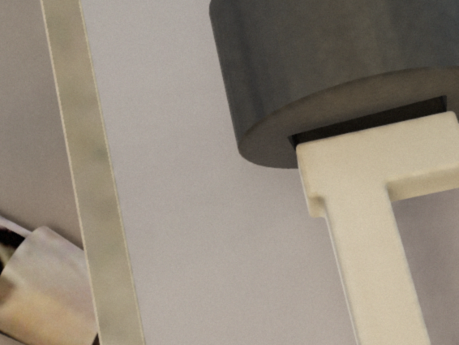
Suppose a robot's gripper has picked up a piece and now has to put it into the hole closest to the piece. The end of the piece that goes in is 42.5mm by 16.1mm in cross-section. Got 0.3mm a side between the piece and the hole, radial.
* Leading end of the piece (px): (373, 139)
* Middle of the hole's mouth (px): (367, 124)
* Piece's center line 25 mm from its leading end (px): (397, 224)
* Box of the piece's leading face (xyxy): [294, 108, 454, 167]
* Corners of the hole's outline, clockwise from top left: (286, 136), (446, 94), (446, 113), (295, 152)
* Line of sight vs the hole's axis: 73 degrees
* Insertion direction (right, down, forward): [-0.19, -0.94, 0.30]
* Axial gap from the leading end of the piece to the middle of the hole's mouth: 5.0 mm
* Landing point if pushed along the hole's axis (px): (369, 121)
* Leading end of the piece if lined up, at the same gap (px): (372, 141)

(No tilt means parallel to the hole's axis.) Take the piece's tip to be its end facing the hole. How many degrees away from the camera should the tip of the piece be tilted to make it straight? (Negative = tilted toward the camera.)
-9°

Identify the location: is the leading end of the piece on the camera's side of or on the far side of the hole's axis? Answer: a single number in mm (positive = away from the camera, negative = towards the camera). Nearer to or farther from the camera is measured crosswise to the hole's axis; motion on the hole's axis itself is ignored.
-2.0

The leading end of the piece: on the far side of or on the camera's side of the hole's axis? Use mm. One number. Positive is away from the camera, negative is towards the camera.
-2.0

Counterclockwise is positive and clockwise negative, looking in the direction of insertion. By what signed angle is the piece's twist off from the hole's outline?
-7°

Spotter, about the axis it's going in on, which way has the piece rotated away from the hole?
Clockwise

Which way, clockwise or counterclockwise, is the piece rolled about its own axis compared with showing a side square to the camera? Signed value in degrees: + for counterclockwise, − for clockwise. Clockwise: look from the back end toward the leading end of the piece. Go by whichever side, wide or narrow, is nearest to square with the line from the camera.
-8

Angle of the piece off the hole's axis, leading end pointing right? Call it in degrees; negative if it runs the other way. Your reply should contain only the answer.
-1

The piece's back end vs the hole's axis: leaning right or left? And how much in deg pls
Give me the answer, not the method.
1 degree right
